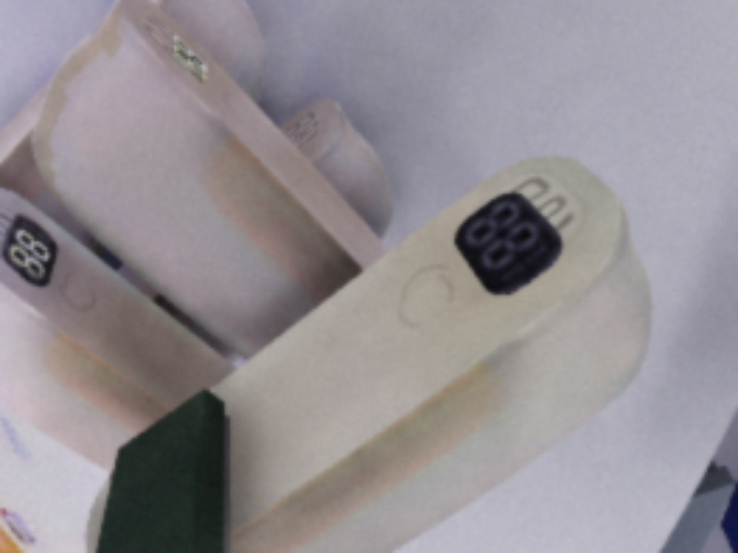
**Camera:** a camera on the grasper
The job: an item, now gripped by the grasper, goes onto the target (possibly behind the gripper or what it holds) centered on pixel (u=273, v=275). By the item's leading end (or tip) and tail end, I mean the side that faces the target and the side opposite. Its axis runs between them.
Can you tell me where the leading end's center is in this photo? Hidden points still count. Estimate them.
(336, 366)
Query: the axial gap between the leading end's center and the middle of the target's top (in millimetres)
17 mm
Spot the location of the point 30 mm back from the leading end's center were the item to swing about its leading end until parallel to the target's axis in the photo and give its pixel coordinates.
(366, 495)
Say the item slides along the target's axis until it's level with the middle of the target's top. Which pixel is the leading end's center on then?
(322, 310)
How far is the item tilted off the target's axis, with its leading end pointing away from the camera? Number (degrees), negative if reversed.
1
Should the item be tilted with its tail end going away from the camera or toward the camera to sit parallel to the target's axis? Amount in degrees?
Away, 1°
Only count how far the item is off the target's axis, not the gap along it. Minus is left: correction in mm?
-8 mm
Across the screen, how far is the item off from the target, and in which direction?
8 mm to the right
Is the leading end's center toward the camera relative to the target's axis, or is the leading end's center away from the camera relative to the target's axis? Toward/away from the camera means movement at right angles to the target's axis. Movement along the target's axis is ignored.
Away
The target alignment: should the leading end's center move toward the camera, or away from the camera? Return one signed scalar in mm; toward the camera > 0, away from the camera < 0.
11
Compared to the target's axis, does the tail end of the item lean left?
No
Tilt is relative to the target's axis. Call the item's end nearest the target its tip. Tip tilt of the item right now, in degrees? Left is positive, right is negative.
+4°
